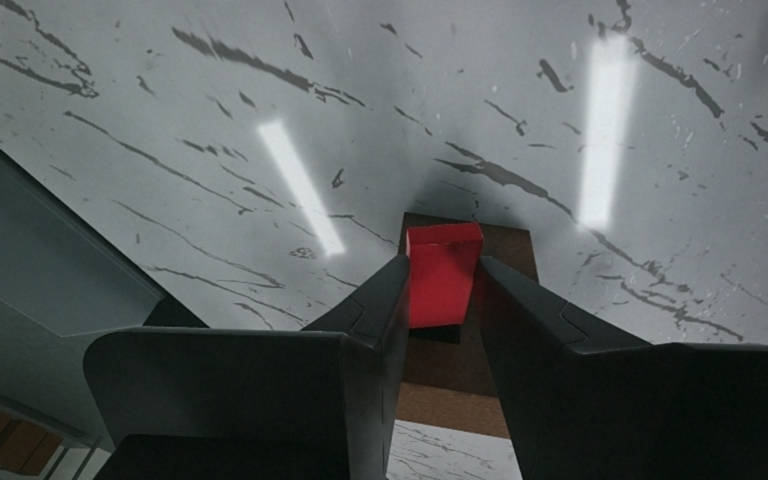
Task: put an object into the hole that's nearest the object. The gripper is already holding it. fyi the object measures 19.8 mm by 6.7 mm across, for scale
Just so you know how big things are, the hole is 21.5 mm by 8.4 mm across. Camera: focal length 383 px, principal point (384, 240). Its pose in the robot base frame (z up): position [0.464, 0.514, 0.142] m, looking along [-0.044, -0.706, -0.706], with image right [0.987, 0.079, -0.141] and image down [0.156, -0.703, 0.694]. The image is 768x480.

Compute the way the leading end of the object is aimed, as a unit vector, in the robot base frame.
[0.10, -0.99, -0.06]

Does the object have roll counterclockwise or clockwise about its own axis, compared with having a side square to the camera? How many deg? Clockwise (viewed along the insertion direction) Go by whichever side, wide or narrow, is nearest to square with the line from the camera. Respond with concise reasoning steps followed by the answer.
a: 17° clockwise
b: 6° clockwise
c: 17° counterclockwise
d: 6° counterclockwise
Across its leading end, its midline runs from (405, 320) to (461, 315)
Square to the camera, that would run from (405, 313) to (461, 322)
So it's rolled about 17° counterclockwise
Final answer: c

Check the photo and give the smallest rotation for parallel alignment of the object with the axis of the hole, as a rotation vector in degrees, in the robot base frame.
[-4, 0, -5]

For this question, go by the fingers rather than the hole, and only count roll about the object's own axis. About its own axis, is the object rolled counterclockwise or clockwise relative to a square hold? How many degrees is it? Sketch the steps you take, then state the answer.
Across its leading end, its midline runs from (405, 320) to (461, 315)
Square in the fingers, that would run from (405, 317) to (461, 319)
So it's rolled about 8° counterclockwise
Final answer: 8° counterclockwise

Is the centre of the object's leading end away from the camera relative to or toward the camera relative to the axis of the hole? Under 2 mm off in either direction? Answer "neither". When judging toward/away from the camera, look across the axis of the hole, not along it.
neither

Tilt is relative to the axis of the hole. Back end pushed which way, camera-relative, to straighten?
Away from the camera.

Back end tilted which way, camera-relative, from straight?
Toward the camera.

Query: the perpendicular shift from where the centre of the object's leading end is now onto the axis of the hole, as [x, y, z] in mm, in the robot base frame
[0.0, 0.0, 0.6]

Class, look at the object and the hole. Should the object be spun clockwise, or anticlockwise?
clockwise

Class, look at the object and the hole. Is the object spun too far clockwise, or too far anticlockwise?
anticlockwise

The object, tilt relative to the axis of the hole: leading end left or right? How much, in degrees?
4° right

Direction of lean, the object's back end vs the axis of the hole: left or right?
Left
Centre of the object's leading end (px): (433, 318)
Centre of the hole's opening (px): (430, 329)
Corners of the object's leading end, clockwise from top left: (404, 312), (459, 307), (463, 324), (406, 329)
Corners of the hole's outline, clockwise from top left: (402, 315), (460, 324), (460, 345), (399, 335)
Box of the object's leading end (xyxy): [404, 307, 463, 329]
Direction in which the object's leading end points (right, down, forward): [0.03, 0.67, 0.74]
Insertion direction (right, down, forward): [-0.07, 0.70, 0.71]
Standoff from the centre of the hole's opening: 6.5 mm
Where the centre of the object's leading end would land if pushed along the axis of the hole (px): (430, 328)
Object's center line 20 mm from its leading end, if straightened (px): (443, 282)
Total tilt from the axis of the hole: 6°
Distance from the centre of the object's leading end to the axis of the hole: 0.6 mm
